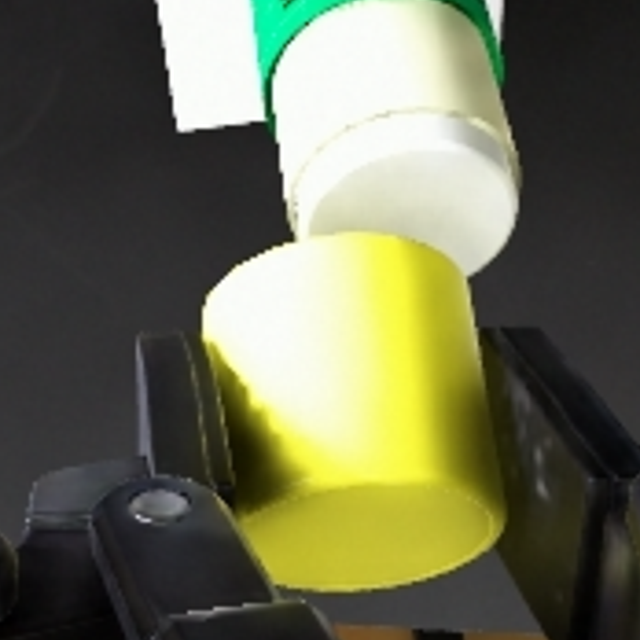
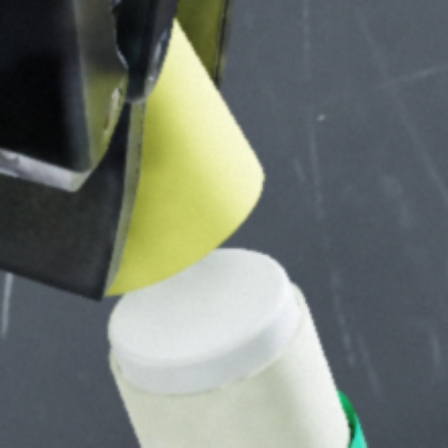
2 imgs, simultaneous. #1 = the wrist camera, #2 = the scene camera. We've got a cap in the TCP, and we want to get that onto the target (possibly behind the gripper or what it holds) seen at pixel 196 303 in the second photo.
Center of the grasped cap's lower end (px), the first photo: (334, 309)
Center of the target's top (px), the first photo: (409, 227)
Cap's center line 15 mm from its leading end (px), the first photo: (348, 424)
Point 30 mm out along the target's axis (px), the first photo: (449, 432)
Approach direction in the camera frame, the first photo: [0.00, -0.77, 0.64]
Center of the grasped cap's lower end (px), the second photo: (161, 222)
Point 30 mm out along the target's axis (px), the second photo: (128, 116)
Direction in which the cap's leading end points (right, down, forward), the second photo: [0.44, 0.76, 0.48]
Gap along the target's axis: 7.0 mm
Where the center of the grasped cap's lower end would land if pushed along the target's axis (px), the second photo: (176, 264)
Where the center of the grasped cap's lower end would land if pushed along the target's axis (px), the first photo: (327, 265)
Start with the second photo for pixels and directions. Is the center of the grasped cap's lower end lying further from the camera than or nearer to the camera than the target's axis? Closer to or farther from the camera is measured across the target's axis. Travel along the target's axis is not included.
Further
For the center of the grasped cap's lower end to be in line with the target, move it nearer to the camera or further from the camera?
Nearer
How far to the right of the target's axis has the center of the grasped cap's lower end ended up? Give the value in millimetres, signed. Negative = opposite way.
-0.7
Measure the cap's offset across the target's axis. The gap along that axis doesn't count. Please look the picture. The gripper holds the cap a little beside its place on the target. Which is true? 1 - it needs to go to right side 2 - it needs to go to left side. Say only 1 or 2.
1
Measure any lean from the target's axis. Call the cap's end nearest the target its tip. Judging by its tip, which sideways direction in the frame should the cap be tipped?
Left
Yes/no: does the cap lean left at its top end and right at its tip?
yes
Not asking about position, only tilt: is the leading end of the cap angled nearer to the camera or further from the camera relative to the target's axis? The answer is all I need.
Nearer
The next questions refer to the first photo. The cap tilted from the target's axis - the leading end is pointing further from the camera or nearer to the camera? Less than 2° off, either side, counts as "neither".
Nearer
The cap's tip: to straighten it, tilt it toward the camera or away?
Away, by 10°.
